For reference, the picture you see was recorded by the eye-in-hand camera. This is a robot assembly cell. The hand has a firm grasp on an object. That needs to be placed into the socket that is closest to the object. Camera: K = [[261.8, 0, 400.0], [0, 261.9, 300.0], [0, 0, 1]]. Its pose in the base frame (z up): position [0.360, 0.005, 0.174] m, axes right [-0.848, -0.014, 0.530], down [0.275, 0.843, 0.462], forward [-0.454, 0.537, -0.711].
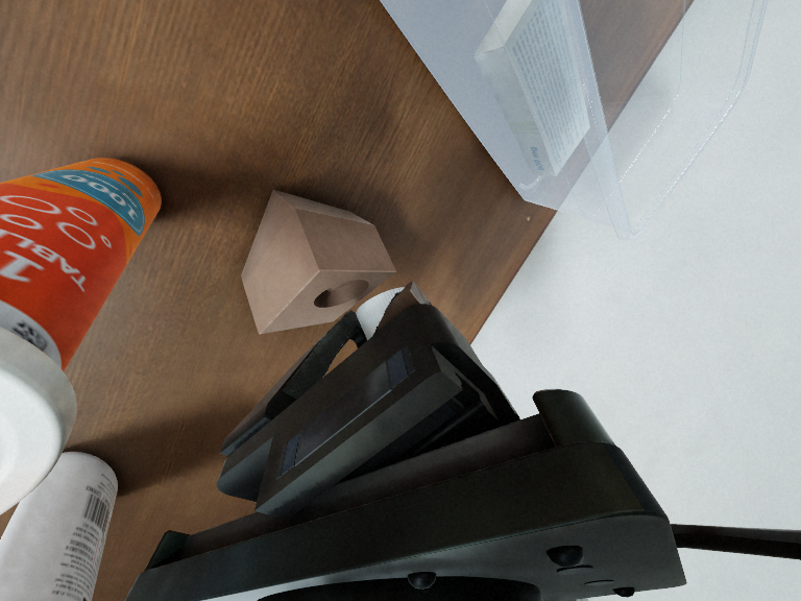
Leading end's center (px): (383, 302)
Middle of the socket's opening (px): (342, 294)
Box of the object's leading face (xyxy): [355, 287, 410, 316]
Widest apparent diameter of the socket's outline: 59 px
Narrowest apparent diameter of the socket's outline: 19 px
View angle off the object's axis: 73°
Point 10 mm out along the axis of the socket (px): (348, 310)
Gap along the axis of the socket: 15.0 mm
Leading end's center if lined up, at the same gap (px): (352, 319)
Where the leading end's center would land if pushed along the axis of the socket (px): (372, 277)

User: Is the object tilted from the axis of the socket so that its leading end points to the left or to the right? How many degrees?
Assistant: Left, 1°

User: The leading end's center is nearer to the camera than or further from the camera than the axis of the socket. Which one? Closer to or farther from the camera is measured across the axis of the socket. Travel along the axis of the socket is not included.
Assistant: Nearer

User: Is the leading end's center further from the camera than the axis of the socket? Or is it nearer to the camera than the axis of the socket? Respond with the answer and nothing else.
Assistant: Nearer

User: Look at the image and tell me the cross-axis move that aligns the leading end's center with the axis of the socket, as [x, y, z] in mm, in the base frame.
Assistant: [14.6, 10.2, -7.9]

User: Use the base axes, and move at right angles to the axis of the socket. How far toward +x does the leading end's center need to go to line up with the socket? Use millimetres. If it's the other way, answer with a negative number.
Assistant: 14.6

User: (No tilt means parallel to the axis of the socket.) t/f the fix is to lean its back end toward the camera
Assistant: false

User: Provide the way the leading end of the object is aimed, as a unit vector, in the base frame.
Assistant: [-0.01, -0.58, -0.81]
